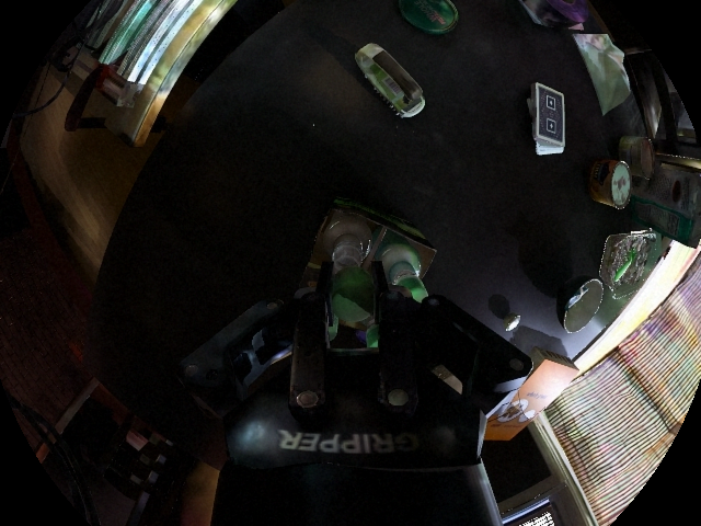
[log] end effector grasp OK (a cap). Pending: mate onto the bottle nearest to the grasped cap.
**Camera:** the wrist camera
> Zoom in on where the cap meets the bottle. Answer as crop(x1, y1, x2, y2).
crop(300, 220, 410, 330)
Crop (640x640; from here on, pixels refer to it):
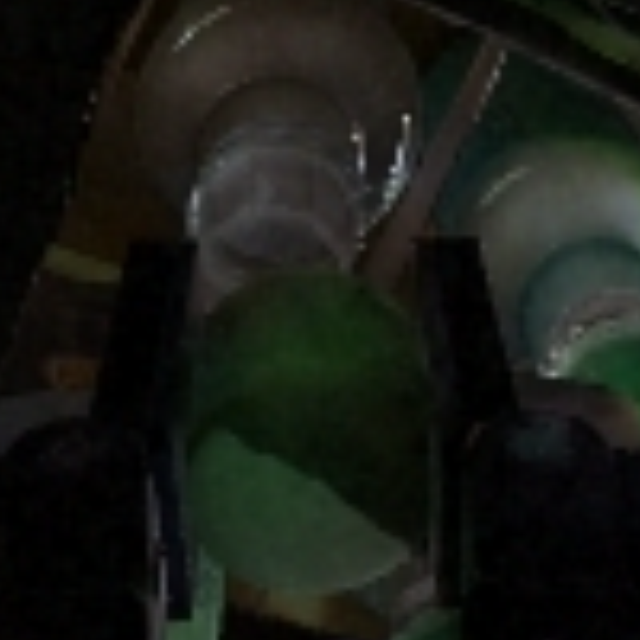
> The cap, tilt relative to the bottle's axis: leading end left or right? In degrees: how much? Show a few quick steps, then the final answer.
Leading end at [307, 370]
20 mm back along its center line: [308, 479]
If it were straight, that would be at [308, 466]
The difference has a component of 0.2 px left
At about 10.65 px/mm, that's 0.2 / 10.65 = 0.0 mm
Its tail end leans asin(0.0 / 20) = 0° that way
Answer: 0°
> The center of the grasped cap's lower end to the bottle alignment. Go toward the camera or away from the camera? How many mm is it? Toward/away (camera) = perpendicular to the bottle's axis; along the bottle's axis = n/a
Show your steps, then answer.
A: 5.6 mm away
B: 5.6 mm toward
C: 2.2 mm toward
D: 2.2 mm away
Leading end at [307, 370], bottle at [272, 279]
Gap along the axis ≈ 29.4 mm
Pushed straight on, it lands at [306, 263]
Its miss has a component of 16.0 px toward the camera
Scale that way ≈ 7.42 px/mm
Offset = 16.0 / 7.42 = 2.2 mm
Answer: D
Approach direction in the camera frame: [0.00, -0.38, 0.93]
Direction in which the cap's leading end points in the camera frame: [0.00, -0.44, 0.90]
